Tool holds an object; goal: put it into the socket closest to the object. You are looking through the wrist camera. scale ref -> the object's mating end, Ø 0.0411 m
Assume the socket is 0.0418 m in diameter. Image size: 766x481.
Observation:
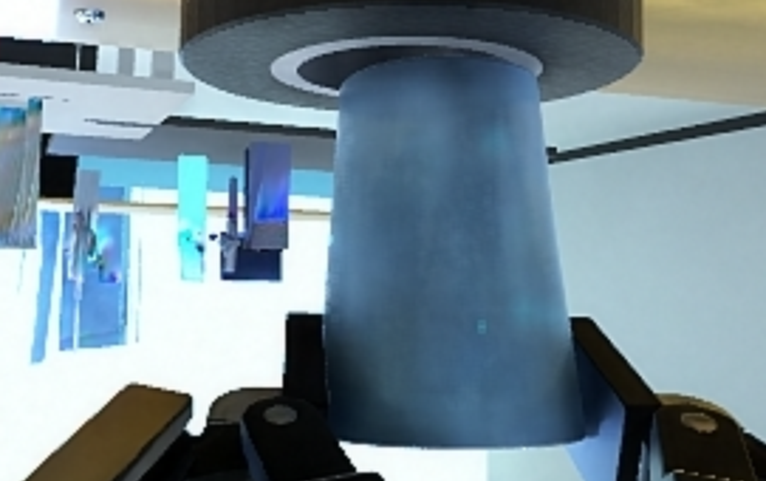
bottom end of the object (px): (436, 84)
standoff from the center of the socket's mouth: 1.9 mm
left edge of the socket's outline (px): (297, 74)
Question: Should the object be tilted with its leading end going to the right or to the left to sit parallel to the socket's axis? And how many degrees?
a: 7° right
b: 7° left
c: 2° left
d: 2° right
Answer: d
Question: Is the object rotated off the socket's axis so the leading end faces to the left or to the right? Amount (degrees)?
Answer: 2° left
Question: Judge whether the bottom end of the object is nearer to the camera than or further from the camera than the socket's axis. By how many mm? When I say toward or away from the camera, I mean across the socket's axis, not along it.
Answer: Unclear from this view: somewhere between 4.0 mm nearer and 6.0 mm further. I'd look again from closer, or from another side.
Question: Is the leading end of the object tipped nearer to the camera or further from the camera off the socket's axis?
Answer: further
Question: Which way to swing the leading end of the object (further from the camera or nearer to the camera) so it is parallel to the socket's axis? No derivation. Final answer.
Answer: nearer
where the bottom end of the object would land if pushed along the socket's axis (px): (436, 75)
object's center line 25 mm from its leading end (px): (440, 212)
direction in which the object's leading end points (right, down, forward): [0.00, -0.99, 0.15]
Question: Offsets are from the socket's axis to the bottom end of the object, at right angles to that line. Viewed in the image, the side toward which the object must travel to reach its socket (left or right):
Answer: Left
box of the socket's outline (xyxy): [297, 44, 514, 95]
